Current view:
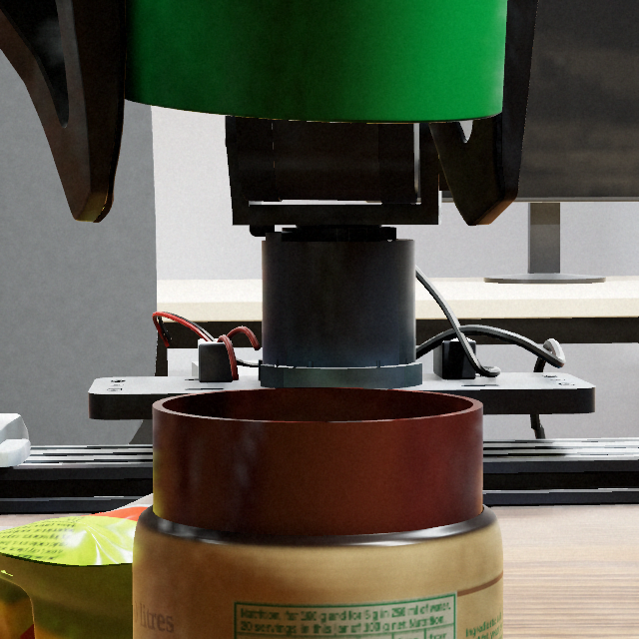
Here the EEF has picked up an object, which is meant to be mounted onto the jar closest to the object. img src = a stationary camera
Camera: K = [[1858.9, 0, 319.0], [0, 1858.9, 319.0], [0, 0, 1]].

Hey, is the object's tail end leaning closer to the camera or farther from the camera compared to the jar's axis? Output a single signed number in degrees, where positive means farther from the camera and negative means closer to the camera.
-9
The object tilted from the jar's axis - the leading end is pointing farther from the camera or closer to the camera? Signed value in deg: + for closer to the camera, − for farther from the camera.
-9
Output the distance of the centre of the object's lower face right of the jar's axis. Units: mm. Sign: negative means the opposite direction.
-1.6
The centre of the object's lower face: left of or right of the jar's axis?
Left
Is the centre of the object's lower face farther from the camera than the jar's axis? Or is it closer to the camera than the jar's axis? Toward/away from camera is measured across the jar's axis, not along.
Closer
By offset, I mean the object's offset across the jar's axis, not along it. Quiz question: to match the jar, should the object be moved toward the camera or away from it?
Away from it
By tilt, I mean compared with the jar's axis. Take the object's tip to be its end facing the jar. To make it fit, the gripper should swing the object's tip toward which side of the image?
Right
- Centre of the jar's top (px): (318, 402)
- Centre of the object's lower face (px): (307, 100)
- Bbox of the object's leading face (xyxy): [113, 80, 501, 123]
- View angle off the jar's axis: 84°
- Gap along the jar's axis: 53.1 mm
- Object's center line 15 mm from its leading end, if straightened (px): (307, 10)
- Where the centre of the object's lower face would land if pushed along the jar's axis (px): (309, 411)
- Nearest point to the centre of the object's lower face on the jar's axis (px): (316, 104)
